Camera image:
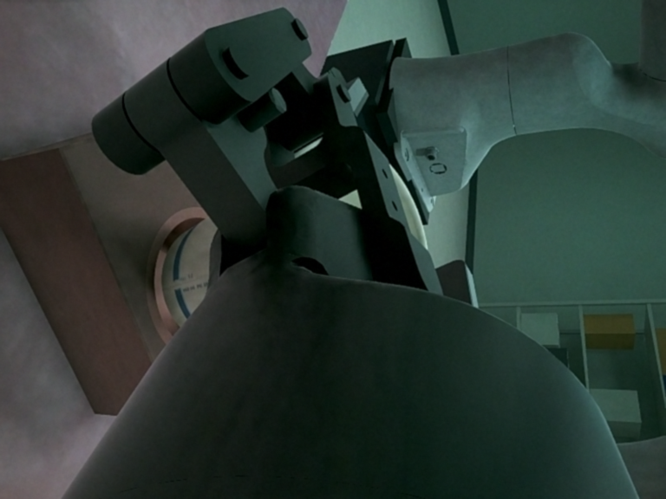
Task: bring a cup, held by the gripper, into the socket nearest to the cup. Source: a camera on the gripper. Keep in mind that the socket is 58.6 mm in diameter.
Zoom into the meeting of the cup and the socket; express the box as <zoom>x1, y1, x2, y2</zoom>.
<zoom>70, 150, 300, 380</zoom>
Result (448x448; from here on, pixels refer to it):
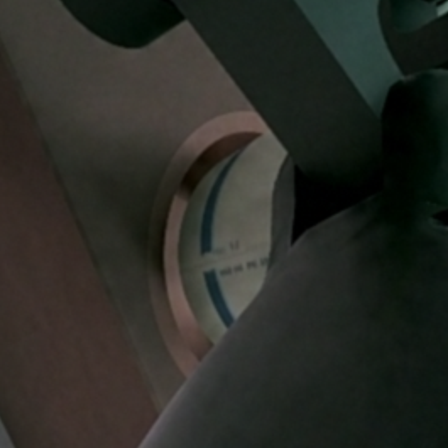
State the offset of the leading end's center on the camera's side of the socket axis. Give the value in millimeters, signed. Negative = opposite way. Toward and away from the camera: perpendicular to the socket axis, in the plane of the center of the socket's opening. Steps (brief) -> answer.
Leading end at [287, 259], socket at [259, 258]
Gap along the axis ≈ 11.0 mm
Pushed straight in, it lands at [247, 261]
Its miss has a component of 11.9 px towards the camera
Scale that way ≈ 2.91 px/mm
Offset = 11.9 / 2.91 = 4.1 mm
Answer: 4.1
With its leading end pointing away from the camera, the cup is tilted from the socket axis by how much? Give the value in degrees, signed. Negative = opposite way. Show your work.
If it were straight, the cup would be seen about 52° from end-on
It's seen about 34° from end-on
Its tail end leans 52 - 34 = 18° towards the camera, so its leading end points away from the camera
Answer: 18
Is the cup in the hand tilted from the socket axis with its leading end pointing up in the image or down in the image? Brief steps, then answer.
Leading end at [287, 259]
10 mm back along its center line: [313, 252]
If it were straight, that would be at [324, 257]
The difference has a component of 5.4 px up in the image
At about 4.64 px/mm, that's 5.4 / 4.64 = 1.2 mm
Its tail end leans asin(1.2 / 10) = 7° that way, so its leading end points down in the image
Answer: down
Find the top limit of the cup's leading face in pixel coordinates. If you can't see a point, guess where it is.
[274, 145]
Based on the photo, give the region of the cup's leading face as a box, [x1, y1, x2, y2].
[176, 145, 380, 378]
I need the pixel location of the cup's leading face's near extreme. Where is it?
[177, 270]
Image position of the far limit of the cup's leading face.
[379, 250]
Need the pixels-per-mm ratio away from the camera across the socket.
2.9
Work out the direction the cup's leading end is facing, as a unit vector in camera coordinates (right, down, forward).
[-0.71, 0.19, 0.68]
